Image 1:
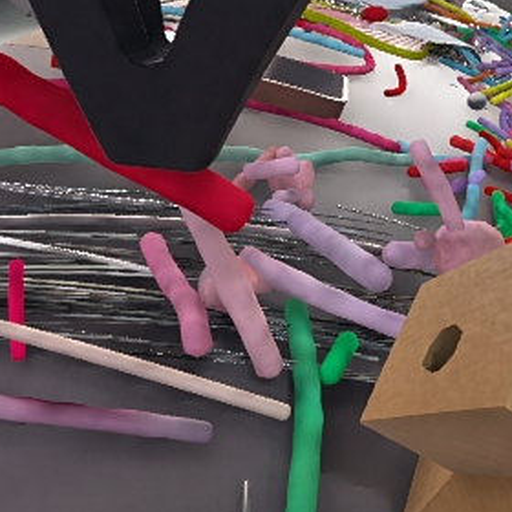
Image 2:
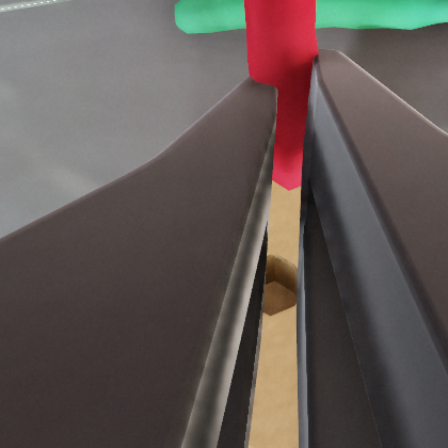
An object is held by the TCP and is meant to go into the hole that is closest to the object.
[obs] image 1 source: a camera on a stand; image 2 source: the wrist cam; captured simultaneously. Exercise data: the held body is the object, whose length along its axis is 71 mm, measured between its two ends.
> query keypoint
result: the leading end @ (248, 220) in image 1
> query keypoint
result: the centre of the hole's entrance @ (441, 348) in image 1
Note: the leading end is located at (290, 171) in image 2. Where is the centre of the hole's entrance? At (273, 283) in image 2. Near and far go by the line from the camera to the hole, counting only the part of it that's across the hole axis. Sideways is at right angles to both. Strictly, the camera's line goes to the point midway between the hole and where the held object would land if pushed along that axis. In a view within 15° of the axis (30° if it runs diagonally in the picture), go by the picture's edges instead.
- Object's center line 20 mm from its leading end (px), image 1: (132, 148)
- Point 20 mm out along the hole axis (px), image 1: (332, 279)
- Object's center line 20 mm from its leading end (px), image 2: (292, 87)
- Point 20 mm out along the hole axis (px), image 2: (273, 224)
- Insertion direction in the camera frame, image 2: [-0.01, 0.60, 0.80]
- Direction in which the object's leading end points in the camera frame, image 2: [0.00, 0.55, 0.84]
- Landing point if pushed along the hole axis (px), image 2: (286, 285)
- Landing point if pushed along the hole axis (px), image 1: (442, 340)
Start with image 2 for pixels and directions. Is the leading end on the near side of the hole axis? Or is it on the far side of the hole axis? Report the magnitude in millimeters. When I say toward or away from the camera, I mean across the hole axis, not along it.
0 mm
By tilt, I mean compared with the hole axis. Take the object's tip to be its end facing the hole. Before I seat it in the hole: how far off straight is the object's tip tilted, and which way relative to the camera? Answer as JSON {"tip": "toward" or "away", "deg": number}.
{"tip": "away", "deg": 4}
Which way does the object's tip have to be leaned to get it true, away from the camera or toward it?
Toward
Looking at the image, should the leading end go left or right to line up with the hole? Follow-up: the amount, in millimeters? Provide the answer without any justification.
2 mm left
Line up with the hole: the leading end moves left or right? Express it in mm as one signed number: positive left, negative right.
2
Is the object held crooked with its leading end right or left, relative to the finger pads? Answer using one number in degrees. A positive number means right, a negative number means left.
2
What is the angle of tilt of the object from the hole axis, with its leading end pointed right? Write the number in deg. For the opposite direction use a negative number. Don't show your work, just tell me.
0
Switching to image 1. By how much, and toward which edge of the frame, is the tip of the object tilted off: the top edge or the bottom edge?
3° toward the bottom edge
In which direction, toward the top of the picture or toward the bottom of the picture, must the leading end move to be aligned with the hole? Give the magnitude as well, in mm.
1 mm down
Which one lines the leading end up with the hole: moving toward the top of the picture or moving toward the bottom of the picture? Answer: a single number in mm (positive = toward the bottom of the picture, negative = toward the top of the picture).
1
